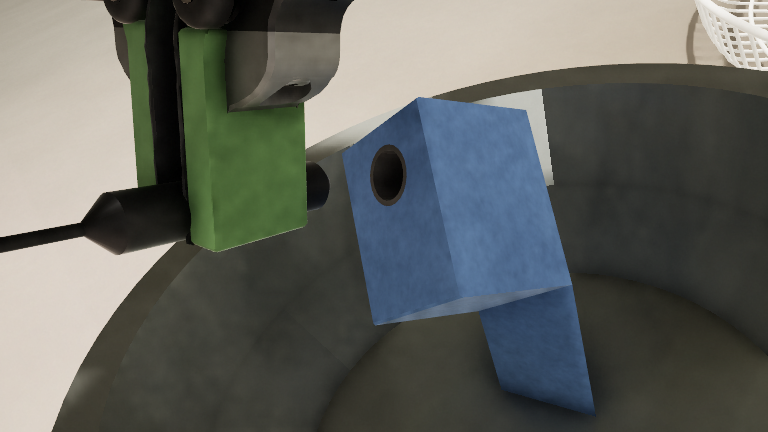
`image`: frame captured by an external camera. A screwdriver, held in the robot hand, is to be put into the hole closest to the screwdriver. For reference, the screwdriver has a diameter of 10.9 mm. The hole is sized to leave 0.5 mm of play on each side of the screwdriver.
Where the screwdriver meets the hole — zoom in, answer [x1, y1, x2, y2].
[270, 80, 450, 260]
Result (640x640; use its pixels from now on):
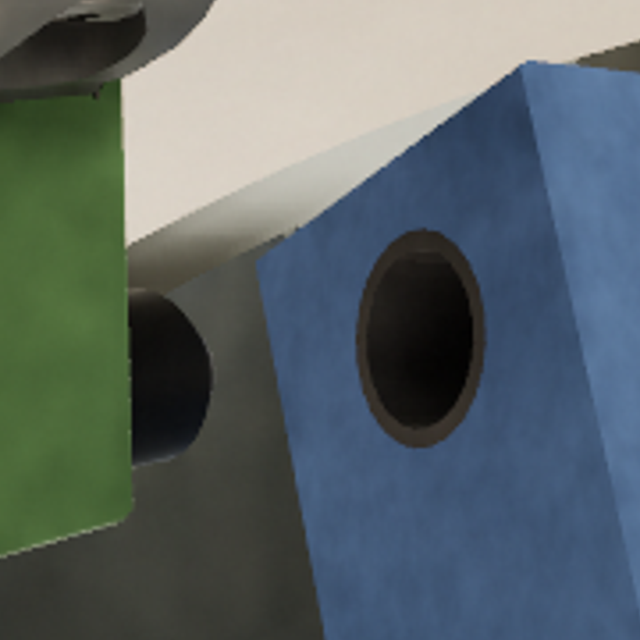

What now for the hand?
Swing the screwdriver's back end 8° toward the top of the picture and 14° to the far side, pivoting on its leading end. Shift the screwdriver 2.3 mm toward the top of the picture and 3.4 mm to the near side. Then slide it straight in.

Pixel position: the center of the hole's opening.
(418, 339)

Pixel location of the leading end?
(181, 368)

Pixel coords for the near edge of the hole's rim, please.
(473, 339)

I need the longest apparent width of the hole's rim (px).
181

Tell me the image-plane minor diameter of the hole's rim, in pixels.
107

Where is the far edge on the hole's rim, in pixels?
(366, 338)

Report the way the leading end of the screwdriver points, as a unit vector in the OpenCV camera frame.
[0.64, -0.17, 0.75]

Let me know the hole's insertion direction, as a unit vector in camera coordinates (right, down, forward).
[0.81, -0.01, 0.59]

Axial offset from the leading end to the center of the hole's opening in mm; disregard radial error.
16.3 mm

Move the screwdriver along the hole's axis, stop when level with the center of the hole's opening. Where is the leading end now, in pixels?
(387, 372)
